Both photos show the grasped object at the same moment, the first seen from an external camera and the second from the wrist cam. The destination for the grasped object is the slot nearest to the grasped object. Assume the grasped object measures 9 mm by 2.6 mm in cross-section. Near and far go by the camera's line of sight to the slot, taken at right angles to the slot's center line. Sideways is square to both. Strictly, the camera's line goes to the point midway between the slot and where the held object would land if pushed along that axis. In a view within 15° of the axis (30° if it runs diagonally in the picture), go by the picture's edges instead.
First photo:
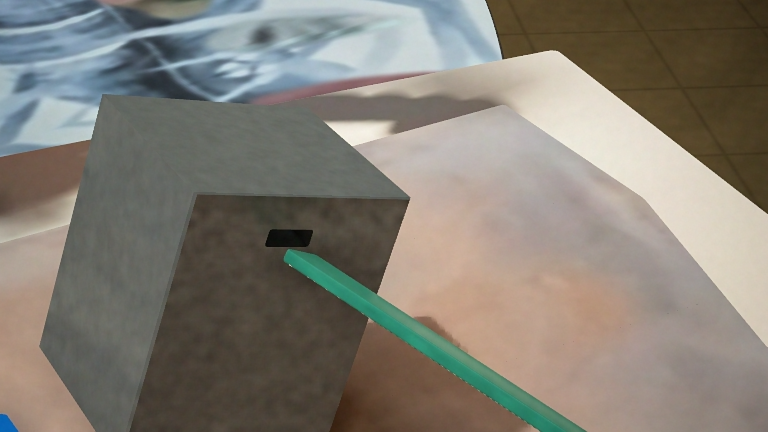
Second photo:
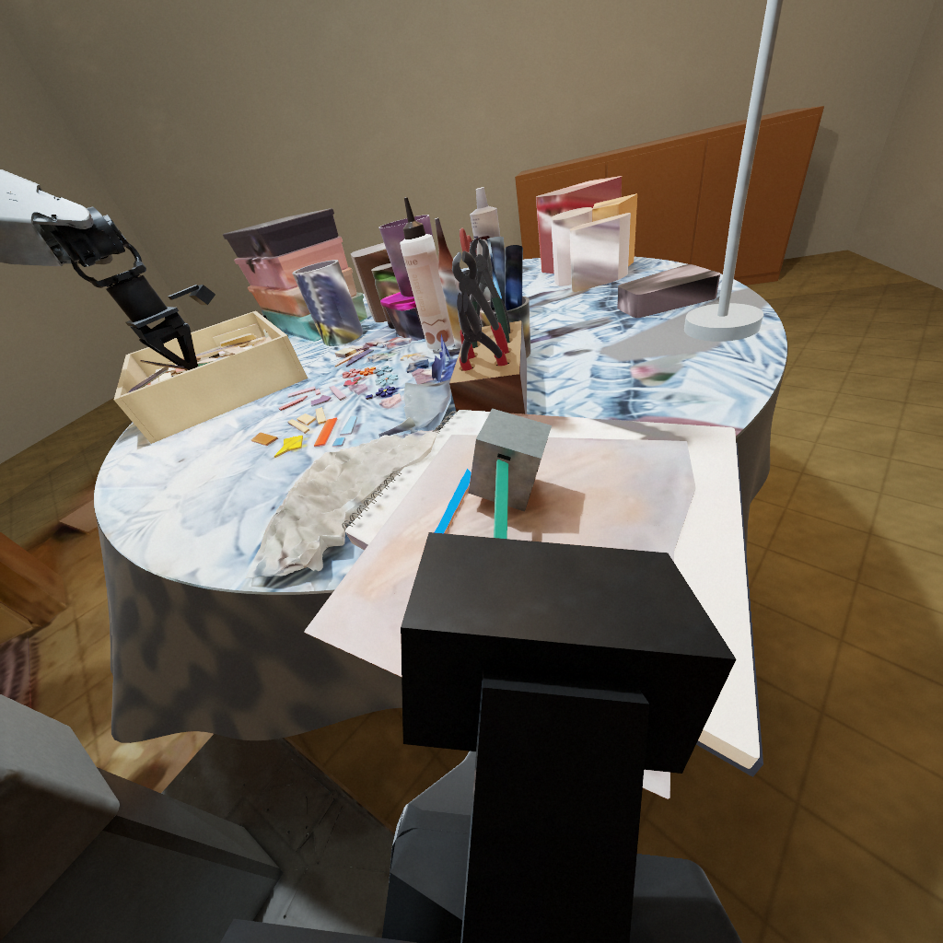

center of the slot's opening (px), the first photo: (289,238)
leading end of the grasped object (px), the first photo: (297,256)
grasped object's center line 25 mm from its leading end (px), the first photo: (390,317)
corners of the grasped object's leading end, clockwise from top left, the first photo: (285,247), (313,252), (308,264), (280,259)
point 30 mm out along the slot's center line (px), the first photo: (369,320)
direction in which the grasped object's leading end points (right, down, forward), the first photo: [-0.71, -0.43, 0.55]
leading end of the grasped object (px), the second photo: (502,462)
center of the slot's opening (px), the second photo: (504,457)
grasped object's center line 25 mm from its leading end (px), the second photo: (501,485)
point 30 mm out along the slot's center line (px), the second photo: (492,483)
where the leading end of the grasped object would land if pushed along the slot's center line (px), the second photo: (503,459)
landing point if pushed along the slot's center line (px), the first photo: (287,246)
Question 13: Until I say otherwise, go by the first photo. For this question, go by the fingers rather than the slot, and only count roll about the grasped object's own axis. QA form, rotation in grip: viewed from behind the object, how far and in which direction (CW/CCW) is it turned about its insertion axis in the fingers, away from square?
19° CW
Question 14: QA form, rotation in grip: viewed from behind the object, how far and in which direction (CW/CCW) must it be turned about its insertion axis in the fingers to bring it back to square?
19° CCW
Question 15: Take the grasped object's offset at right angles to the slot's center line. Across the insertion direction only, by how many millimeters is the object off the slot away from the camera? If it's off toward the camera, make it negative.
+1.3 mm
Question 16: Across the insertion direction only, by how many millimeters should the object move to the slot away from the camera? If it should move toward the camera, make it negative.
-1.3 mm
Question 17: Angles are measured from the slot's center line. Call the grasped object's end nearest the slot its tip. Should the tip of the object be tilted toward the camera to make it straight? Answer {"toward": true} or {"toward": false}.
{"toward": false}
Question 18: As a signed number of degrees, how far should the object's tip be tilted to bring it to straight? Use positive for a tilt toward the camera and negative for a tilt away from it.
-10°
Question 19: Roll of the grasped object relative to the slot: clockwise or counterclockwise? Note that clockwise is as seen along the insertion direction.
clockwise
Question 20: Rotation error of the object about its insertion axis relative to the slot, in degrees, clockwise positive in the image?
+15
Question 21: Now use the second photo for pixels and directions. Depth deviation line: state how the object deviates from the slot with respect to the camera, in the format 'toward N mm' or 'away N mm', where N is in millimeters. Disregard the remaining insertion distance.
away 1.8 mm
